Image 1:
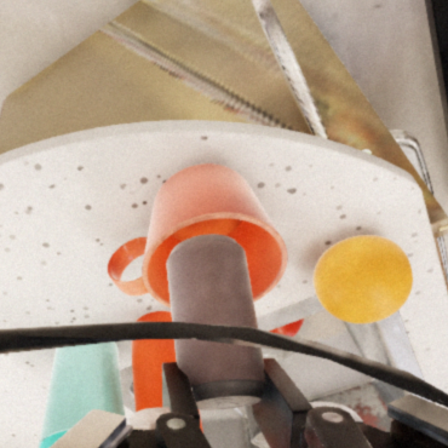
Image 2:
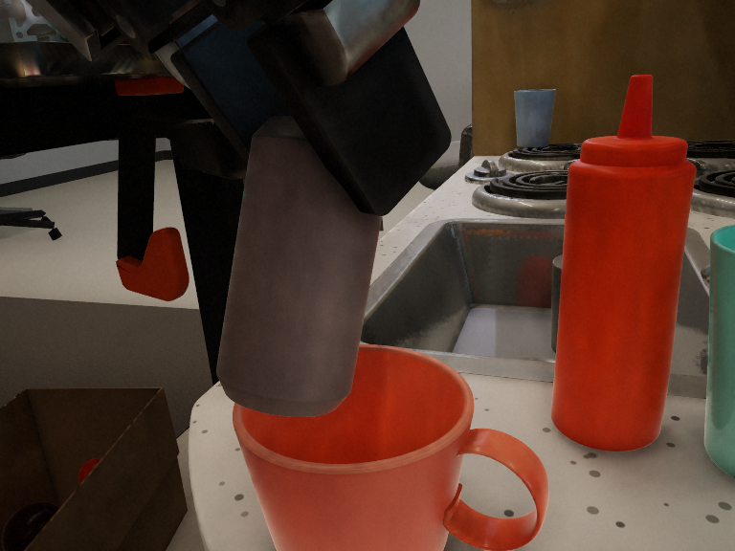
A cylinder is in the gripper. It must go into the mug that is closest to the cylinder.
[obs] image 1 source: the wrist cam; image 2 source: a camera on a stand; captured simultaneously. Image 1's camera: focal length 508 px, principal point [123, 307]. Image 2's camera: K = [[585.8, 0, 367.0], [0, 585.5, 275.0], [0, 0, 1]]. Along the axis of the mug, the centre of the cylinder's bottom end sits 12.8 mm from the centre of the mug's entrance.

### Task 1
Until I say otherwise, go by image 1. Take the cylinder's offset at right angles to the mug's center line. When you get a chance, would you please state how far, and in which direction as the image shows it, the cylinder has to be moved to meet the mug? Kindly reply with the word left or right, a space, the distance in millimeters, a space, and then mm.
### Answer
right 2.2 mm
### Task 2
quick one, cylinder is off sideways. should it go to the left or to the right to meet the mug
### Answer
to the right
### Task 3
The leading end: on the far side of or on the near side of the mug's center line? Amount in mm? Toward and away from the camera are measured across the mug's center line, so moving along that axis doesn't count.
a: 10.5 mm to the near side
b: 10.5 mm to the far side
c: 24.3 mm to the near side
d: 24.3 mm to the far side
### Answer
c
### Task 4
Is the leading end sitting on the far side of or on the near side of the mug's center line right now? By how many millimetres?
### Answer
24.3 mm to the near side
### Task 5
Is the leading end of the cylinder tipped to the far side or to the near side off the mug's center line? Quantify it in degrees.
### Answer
19 degrees to the near side
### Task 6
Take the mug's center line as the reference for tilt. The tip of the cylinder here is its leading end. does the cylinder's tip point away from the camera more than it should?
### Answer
no
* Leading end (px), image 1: [204, 250]
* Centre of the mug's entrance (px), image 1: [213, 269]
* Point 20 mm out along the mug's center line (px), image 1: [220, 307]
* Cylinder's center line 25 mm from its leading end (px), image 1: [213, 316]
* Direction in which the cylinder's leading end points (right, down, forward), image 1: [-0.06, -0.93, 0.37]
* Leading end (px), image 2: [282, 396]
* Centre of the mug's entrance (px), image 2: [353, 396]
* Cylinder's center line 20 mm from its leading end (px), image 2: [297, 301]
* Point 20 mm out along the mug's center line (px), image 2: [347, 320]
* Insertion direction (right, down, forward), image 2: [0.06, 0.94, 0.32]
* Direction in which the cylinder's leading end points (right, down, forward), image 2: [-0.17, 0.98, 0.09]
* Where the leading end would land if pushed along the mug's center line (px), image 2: [288, 449]
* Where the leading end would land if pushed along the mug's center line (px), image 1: [200, 226]
